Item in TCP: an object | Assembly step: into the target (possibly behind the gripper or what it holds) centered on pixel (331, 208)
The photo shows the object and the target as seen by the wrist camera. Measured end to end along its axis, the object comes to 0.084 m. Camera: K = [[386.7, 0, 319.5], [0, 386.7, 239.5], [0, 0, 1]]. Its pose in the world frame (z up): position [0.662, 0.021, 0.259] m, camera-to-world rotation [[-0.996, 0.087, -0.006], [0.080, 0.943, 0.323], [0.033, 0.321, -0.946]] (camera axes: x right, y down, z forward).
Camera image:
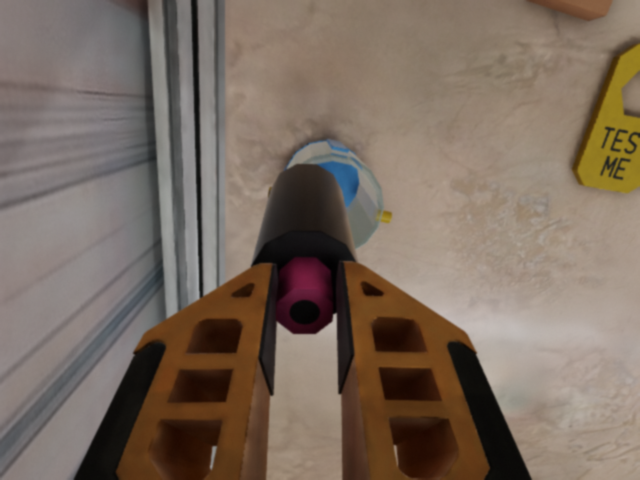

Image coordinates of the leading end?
(306, 198)

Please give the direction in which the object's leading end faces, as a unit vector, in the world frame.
[-0.02, -0.14, -0.99]

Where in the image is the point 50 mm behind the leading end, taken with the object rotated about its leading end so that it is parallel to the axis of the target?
(306, 231)

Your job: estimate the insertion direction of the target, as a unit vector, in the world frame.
[0.00, 0.00, -1.00]

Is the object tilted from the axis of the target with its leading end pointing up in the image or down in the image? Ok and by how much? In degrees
up, 8 deg

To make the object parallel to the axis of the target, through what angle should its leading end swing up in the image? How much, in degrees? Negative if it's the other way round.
-8

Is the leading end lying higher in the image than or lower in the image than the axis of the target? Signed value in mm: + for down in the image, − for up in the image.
-7.5

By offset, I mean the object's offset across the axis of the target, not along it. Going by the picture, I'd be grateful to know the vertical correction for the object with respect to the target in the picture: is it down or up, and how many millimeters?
Down, 7.5 mm

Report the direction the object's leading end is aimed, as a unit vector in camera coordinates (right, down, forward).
[-0.03, -0.45, 0.89]

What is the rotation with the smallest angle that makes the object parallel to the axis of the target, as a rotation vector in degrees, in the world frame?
[8, -1, 0]

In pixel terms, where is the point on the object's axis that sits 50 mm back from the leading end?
(305, 250)

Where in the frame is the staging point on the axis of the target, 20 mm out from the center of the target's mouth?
(334, 220)

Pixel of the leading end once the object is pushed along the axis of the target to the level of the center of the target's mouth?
(306, 193)
